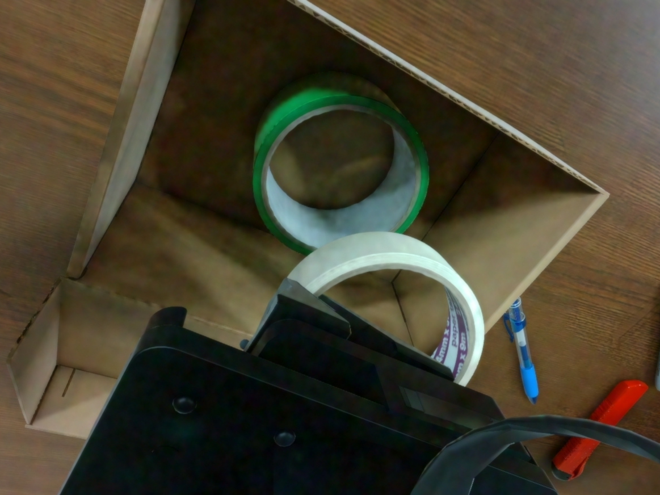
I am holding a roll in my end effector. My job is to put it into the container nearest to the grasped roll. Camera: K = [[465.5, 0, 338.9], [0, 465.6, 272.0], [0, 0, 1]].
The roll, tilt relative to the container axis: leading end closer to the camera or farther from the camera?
farther
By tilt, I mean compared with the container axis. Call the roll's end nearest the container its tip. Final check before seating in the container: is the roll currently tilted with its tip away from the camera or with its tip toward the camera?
It is tilted with its tip 9° away from the camera.
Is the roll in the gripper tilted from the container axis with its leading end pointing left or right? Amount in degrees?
left, 4°
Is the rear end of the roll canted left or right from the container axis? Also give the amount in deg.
right, 4°
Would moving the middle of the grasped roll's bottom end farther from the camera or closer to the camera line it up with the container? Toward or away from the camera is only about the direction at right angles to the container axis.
closer
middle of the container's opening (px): (345, 235)
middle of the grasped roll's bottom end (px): (368, 323)
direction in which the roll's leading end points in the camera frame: [-0.15, -0.42, 0.90]
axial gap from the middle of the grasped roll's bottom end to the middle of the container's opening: 8 mm
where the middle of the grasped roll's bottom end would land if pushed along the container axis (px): (365, 312)
